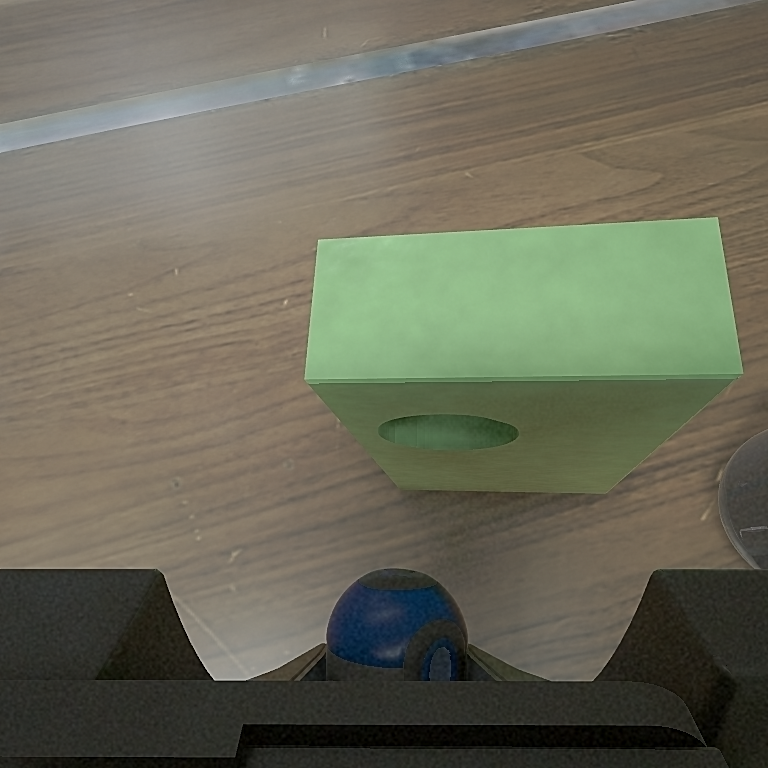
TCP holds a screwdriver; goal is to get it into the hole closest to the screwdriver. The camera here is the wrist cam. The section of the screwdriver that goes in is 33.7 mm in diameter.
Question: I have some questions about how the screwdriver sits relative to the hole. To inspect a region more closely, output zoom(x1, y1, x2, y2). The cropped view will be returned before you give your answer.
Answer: zoom(280, 300, 630, 650)
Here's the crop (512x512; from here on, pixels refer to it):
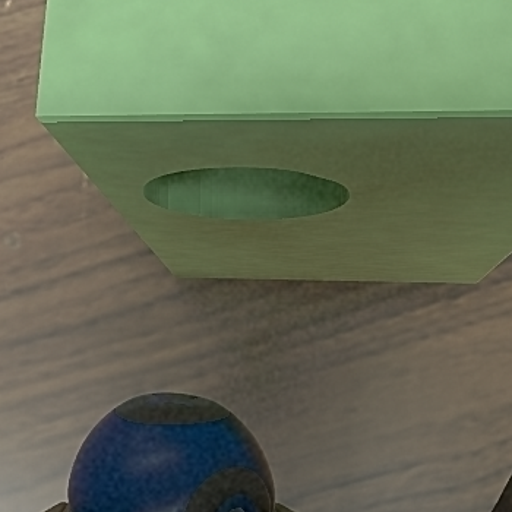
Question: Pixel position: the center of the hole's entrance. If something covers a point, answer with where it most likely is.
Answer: (244, 196)
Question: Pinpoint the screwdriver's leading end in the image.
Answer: (173, 398)
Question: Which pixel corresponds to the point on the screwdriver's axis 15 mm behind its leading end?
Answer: (171, 492)
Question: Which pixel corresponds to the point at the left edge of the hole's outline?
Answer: (141, 193)
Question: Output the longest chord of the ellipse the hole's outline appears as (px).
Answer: 207 px
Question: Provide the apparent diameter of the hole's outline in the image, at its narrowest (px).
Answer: 52 px
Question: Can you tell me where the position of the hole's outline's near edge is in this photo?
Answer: (249, 167)
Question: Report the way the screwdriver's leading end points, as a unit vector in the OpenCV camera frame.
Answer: [0.03, -1.00, 0.09]
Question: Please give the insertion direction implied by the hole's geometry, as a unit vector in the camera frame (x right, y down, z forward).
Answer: [0.05, -0.94, 0.33]
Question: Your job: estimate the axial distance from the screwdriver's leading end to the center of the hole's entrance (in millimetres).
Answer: 33.7 mm
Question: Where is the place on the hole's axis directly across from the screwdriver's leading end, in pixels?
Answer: (241, 400)
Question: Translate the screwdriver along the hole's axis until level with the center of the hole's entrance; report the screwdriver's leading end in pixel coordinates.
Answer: (181, 199)
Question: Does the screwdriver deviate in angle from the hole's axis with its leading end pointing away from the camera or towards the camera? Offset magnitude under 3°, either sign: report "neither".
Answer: towards
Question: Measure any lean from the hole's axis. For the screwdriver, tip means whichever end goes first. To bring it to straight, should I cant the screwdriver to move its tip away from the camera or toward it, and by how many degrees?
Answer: Tip away from the camera, 14°
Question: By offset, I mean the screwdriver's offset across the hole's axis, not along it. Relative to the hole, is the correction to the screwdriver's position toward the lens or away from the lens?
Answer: Toward the lens
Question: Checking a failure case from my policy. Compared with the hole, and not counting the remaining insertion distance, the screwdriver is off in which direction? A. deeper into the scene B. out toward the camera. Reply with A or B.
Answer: A
